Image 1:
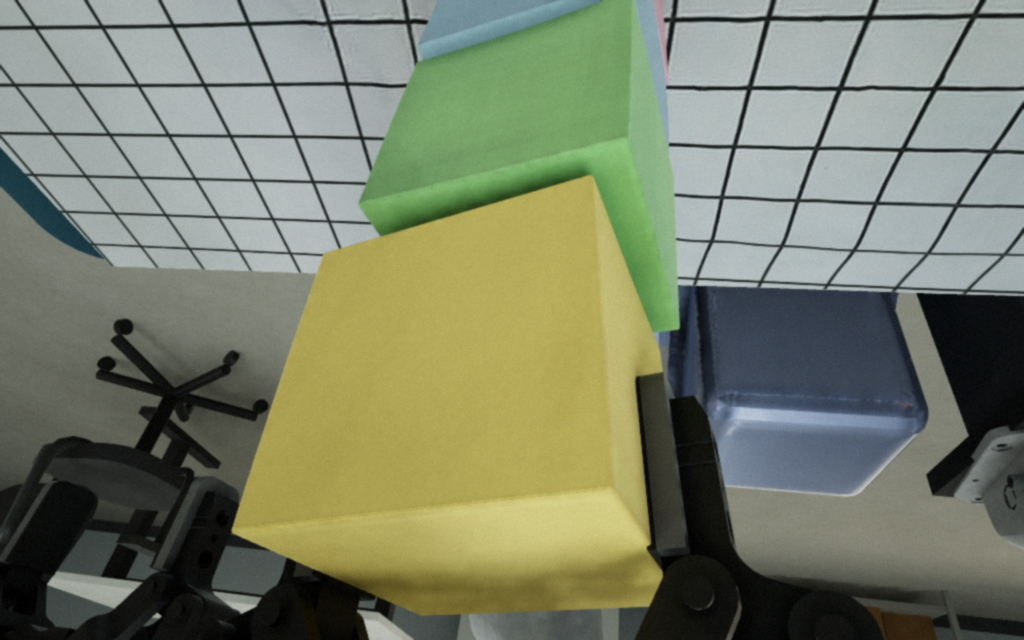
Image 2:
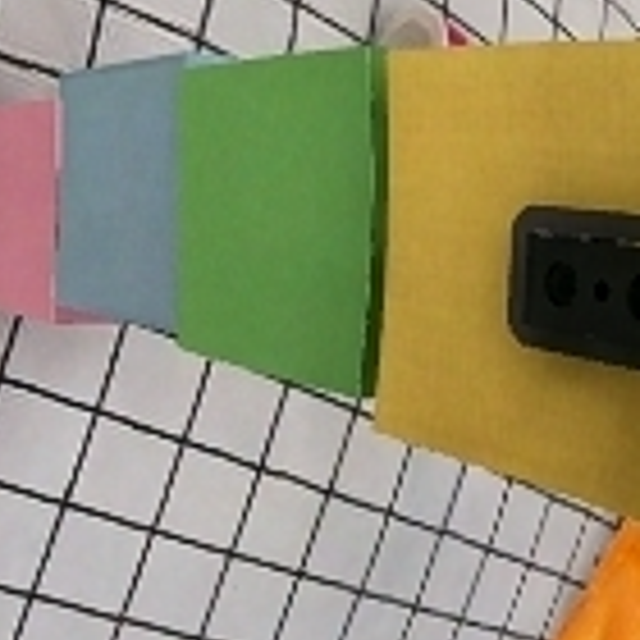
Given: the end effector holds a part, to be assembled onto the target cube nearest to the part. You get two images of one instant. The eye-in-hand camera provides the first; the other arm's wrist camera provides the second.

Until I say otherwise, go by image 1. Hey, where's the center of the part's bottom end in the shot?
(505, 305)
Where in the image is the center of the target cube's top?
(528, 273)
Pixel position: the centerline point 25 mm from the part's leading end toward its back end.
(500, 381)
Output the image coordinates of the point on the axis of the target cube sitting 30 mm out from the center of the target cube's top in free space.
(515, 363)
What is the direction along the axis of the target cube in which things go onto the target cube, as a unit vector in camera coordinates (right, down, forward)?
[0.13, -0.79, 0.60]
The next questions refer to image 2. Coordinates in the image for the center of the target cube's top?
(475, 228)
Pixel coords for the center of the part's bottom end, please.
(481, 243)
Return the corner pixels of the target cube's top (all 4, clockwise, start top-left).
(367, 41), (560, 77), (549, 386), (358, 402)
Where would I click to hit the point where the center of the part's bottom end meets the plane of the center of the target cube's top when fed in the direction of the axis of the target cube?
(455, 240)
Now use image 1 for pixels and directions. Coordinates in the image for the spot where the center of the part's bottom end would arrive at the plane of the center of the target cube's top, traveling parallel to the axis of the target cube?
(509, 284)
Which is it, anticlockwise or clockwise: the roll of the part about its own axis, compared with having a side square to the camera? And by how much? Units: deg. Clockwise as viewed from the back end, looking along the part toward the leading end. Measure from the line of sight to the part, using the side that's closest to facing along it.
26 degrees anticlockwise
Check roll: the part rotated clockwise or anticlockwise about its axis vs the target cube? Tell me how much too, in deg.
1 degree anticlockwise
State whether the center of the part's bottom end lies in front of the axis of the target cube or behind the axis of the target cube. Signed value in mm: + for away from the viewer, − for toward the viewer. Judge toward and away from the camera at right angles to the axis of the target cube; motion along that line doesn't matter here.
5.7
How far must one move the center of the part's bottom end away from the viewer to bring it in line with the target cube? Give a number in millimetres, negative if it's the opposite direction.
-5.7
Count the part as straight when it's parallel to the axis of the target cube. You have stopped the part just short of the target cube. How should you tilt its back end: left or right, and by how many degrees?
Left, 5°
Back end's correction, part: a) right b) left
b
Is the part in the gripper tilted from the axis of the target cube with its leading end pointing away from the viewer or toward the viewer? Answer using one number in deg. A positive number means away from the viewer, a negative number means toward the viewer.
1
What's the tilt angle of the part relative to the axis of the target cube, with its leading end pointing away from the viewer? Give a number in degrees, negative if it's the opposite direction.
1
